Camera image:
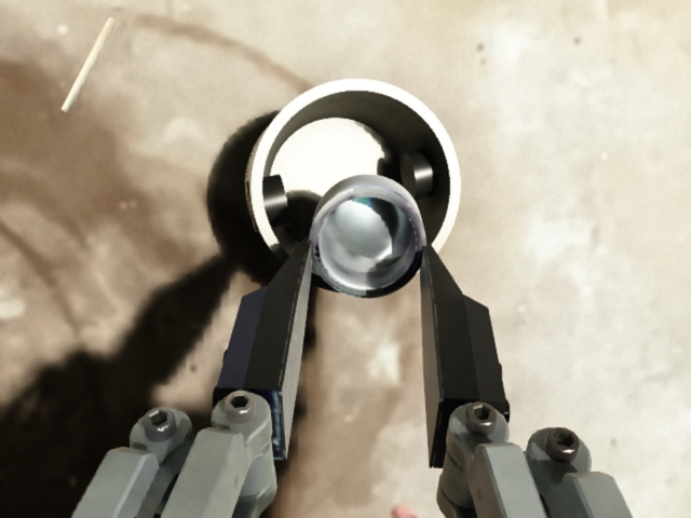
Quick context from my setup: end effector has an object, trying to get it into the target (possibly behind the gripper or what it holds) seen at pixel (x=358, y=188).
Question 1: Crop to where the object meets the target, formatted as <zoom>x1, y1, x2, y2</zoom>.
<zoom>110, 0, 540, 430</zoom>
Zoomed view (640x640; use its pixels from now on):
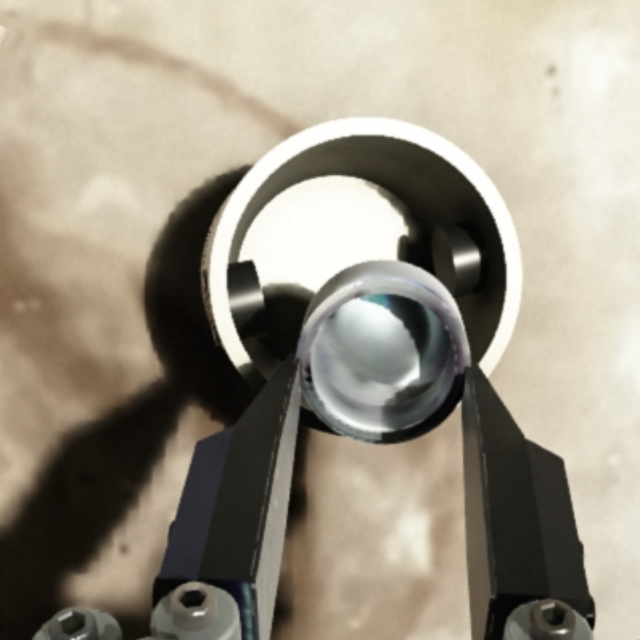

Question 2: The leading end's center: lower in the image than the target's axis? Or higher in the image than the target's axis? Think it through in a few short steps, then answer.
Leading end at (382,337), target at (370,281)
Gap along the axis ≈ 9.0 mm
Pushed straight in, it lands at (372,333)
Its miss has a component of 52.9 px down in the image
Scale that way ≈ 5.2 px/mm
Offset = 52.9 / 5.2 = 10.2 mm
Final answer: Lower

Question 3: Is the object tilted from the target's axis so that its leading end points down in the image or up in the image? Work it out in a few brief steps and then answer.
Leading end at (382,337)
10 mm back along its center line: (381,354)
If it were straight, that would be at (394,341)
The difference has a component of 13.3 px down in the image
At about 5.72 px/mm, that's 13.3 / 5.72 = 2.3 mm
Its rear end leans asin(2.3 / 10) = 13° that way, so its leading end points up in the image
Final answer: Up

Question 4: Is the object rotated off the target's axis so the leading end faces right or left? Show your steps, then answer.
Leading end at (382,337)
10 mm back along its center line: (381,354)
If it were straight, that would be at (394,341)
The difference has a component of 12.7 px left
At about 5.59 px/mm, that's 12.7 / 5.59 = 2.3 mm
Its rear end leans asin(2.3 / 10) = 13° that way, so its leading end points right
Final answer: Right
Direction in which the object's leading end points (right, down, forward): [0.05, -0.35, 0.93]
